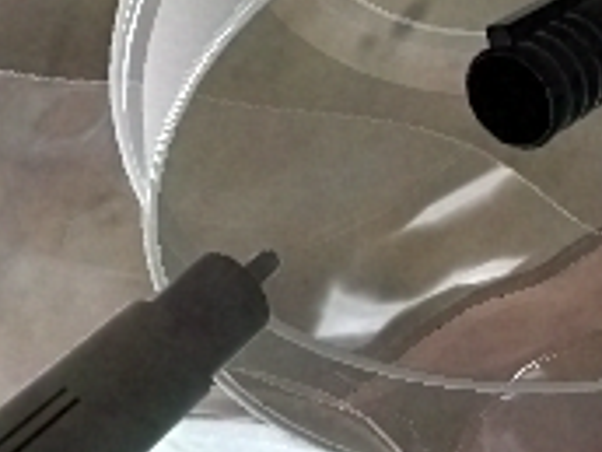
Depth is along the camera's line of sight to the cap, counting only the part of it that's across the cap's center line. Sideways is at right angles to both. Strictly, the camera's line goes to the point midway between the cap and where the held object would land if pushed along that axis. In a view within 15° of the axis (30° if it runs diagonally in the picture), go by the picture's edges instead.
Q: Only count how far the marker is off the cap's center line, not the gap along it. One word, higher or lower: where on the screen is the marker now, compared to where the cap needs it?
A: lower
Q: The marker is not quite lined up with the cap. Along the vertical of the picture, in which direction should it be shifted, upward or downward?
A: Upward
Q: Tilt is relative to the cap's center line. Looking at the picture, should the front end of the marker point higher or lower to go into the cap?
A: lower
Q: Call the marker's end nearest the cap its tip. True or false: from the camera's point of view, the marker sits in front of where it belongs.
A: False
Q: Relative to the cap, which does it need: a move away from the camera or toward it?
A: toward
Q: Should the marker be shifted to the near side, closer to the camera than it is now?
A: Yes
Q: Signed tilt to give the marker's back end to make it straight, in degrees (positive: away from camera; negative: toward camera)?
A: +4°
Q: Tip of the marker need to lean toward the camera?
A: Yes
